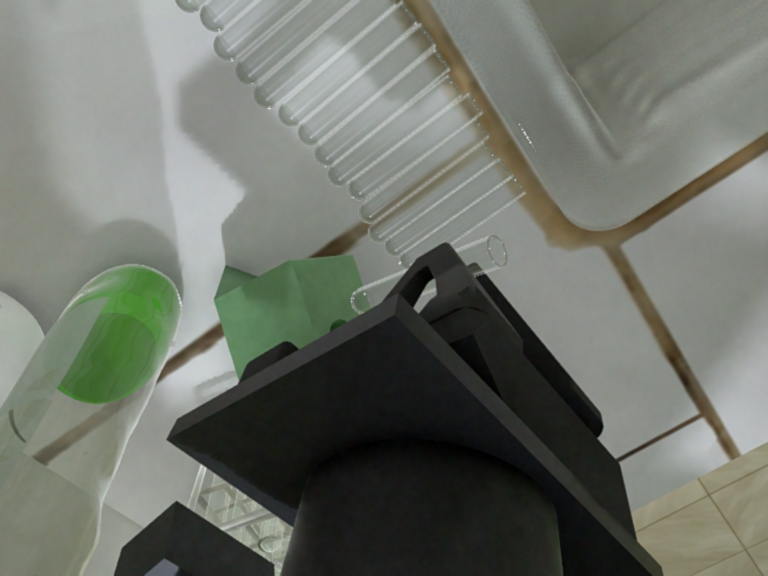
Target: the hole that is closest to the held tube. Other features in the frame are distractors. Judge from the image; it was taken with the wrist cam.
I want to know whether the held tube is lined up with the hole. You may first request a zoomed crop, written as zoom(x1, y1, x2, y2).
zoom(300, 250, 450, 400)
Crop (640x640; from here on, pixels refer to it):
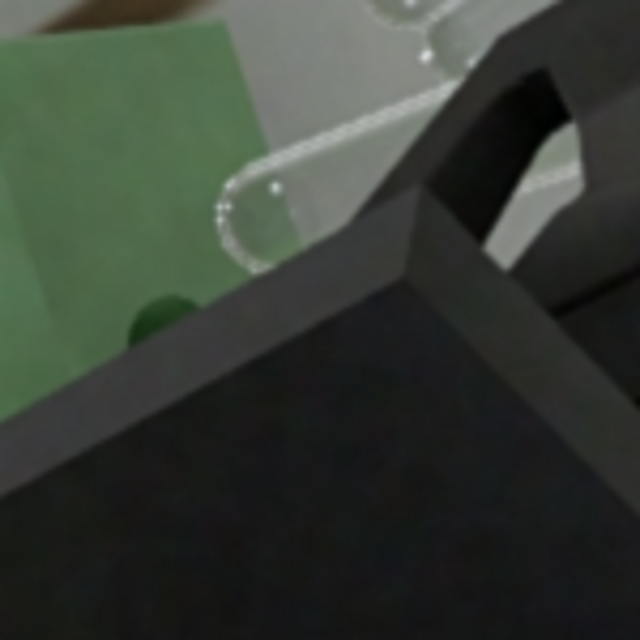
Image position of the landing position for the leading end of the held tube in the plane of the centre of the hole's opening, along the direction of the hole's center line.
[161, 263]
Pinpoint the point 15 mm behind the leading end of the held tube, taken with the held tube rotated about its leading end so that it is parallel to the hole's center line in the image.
[353, 183]
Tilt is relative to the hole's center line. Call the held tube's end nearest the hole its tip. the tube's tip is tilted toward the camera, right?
no
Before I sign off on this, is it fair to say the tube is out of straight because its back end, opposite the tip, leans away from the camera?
No
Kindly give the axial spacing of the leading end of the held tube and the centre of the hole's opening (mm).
10 mm
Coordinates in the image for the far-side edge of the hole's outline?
[238, 356]
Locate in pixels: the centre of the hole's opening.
[188, 378]
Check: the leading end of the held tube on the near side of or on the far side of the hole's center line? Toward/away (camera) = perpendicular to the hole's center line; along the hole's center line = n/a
Far side
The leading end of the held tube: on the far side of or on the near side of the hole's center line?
Far side
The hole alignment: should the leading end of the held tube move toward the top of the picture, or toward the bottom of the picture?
Down
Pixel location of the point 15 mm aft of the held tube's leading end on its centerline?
[342, 192]
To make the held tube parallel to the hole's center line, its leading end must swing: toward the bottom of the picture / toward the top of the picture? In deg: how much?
Down, 1.7°
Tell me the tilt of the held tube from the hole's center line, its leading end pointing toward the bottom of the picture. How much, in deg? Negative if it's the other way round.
-1.7
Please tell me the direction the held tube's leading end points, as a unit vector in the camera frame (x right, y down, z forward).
[-0.69, 0.27, 0.67]
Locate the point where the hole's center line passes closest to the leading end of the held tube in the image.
[265, 348]
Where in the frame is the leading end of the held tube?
[237, 231]
